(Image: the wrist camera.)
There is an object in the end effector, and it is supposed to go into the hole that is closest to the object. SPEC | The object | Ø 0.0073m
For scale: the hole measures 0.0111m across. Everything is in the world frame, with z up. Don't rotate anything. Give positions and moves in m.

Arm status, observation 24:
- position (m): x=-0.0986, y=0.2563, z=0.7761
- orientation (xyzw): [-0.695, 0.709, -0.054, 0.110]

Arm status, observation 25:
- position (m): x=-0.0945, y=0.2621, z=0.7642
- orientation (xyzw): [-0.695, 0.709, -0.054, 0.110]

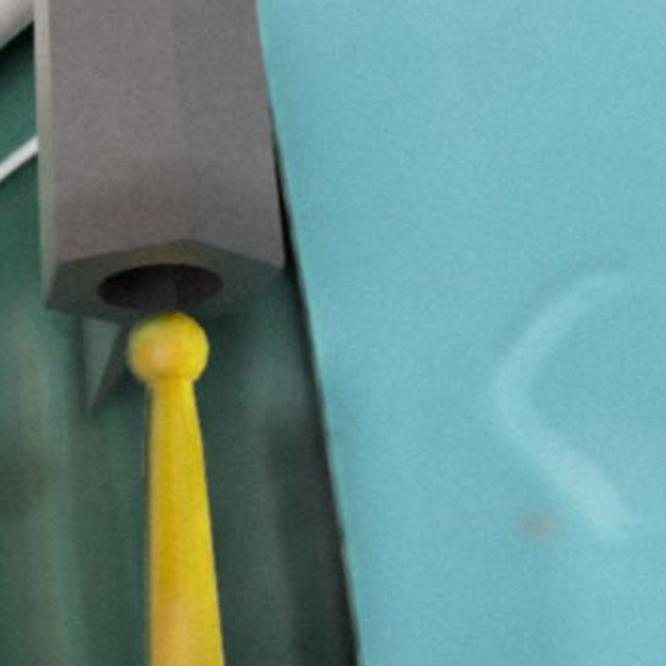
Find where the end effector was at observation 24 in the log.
x=-0.0986, y=0.2563, z=0.7761
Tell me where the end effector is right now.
x=-0.0945, y=0.2621, z=0.7642
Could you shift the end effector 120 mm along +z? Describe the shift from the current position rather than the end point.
x=0.0000, y=0.0000, z=0.1200
